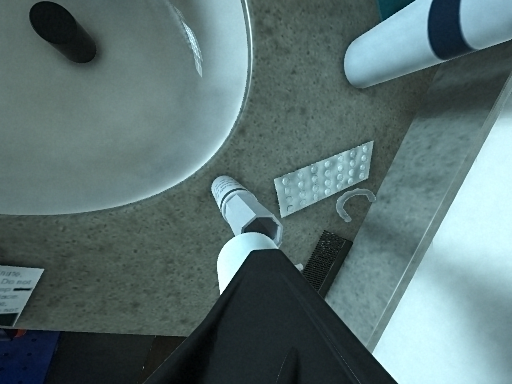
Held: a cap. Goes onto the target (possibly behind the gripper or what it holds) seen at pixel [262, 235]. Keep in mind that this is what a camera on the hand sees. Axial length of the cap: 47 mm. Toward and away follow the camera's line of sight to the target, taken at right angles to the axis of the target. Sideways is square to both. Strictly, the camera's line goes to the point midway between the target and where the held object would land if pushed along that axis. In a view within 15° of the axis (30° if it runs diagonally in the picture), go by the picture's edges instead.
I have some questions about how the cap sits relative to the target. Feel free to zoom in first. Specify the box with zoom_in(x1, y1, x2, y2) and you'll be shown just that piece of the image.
zoom_in(180, 170, 310, 300)
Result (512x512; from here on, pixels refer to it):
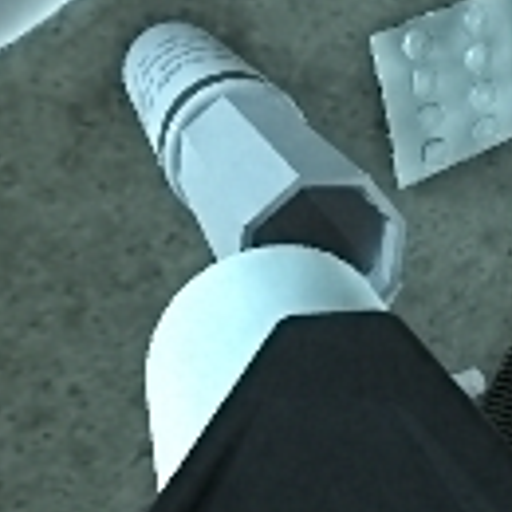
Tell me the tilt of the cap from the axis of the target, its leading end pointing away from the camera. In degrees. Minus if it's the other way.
-1.1
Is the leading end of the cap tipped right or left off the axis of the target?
Right
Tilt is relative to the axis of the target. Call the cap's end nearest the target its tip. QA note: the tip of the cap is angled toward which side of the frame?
Right
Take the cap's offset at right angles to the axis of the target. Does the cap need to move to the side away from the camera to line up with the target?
No
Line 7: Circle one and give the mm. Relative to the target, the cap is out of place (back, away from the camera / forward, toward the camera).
Back, away from the camera, 2.9 mm
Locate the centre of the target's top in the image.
(324, 258)
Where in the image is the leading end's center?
(266, 346)
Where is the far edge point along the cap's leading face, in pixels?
(318, 422)
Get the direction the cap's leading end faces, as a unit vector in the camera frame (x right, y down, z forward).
[-0.27, -0.28, 0.92]
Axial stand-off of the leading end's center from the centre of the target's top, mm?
4.4 mm
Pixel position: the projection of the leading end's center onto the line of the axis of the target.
(336, 274)
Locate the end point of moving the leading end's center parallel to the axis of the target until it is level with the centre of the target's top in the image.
(257, 327)
